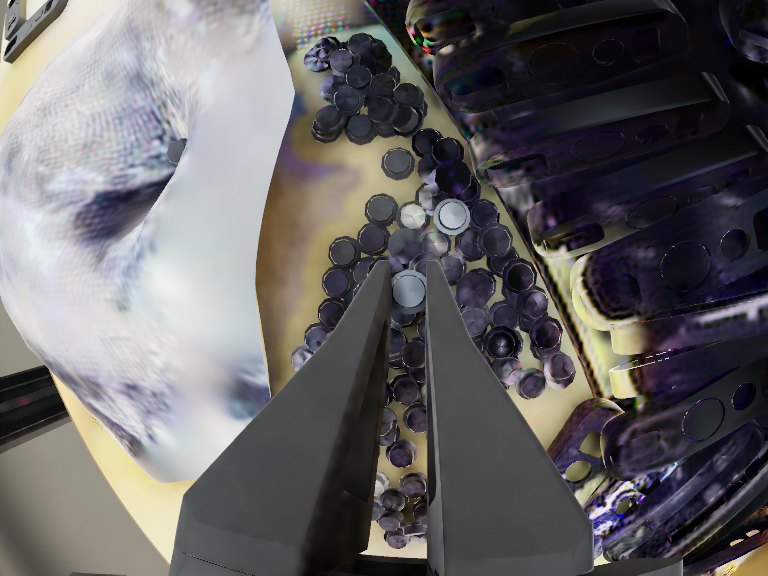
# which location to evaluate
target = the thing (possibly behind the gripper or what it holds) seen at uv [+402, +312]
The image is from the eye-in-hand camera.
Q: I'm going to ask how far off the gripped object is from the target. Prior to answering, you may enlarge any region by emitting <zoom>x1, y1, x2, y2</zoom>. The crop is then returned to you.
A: <zoom>370, 210, 490, 330</zoom>
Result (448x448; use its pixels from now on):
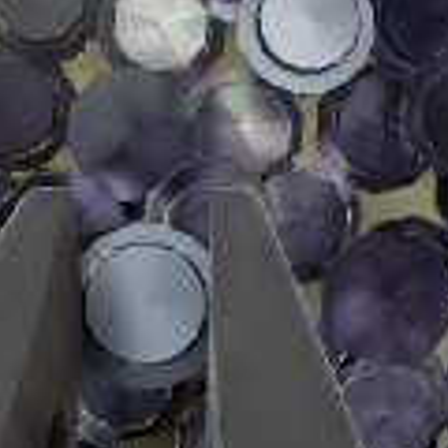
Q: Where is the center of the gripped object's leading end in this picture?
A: x=147, y=307
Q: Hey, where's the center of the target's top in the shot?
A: x=121, y=382
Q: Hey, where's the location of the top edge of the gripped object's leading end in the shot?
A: x=147, y=225
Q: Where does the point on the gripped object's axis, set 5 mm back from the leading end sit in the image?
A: x=144, y=304
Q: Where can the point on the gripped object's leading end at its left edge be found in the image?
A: x=64, y=307
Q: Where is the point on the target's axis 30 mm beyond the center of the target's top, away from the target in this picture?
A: x=100, y=432
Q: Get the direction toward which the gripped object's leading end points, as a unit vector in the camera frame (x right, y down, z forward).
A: [0.10, 0.07, 0.99]
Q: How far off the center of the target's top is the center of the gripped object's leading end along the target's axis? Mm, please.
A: Can't tell exactly from nearly end-on: about 14 to 28 mm. A look from the side would help.
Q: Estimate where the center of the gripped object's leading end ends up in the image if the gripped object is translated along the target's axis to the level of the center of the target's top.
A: x=155, y=290
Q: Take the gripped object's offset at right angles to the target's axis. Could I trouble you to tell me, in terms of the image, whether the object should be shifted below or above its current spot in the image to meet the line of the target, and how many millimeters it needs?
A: Below, 8.8 mm
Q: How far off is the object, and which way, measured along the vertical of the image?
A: 8.8 mm toward the top
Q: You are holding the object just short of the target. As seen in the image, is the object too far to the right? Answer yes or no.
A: Yes
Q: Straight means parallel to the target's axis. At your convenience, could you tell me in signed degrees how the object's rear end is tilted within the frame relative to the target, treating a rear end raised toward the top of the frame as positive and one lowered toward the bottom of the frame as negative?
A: +7.4°
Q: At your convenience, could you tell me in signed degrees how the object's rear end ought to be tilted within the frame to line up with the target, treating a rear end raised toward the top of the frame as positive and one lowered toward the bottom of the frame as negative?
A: -7.4°
